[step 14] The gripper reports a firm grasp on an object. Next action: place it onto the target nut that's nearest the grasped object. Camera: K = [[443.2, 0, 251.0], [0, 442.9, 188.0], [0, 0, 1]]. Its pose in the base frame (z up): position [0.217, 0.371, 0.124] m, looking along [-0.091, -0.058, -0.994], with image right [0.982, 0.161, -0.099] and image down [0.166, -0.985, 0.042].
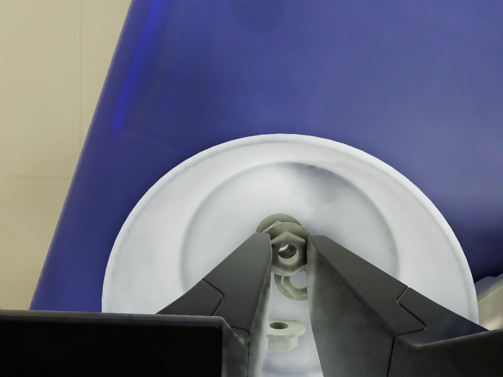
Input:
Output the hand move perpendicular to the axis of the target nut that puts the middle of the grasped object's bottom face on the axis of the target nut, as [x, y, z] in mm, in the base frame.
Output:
[-2.1, 0.8, 0.0]
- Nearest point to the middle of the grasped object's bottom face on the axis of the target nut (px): [278, 244]
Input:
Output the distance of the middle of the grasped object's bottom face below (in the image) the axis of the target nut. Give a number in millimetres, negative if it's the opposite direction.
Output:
1.1
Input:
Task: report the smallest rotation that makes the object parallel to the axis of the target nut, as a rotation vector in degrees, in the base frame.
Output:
[-5, -7, 0]
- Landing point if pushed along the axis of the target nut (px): [286, 246]
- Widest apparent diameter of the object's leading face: 55 px
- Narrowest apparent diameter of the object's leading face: 53 px
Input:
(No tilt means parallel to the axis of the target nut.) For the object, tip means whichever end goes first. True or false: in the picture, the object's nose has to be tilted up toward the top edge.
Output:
False
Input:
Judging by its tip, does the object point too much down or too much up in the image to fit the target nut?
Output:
up
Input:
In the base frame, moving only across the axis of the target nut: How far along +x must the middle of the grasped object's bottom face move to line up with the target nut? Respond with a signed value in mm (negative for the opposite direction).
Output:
-2.1
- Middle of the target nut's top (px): [279, 241]
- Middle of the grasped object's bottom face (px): [286, 248]
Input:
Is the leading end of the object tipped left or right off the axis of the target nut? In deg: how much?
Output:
Left, 6°
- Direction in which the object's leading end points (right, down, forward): [0.00, -0.15, 0.99]
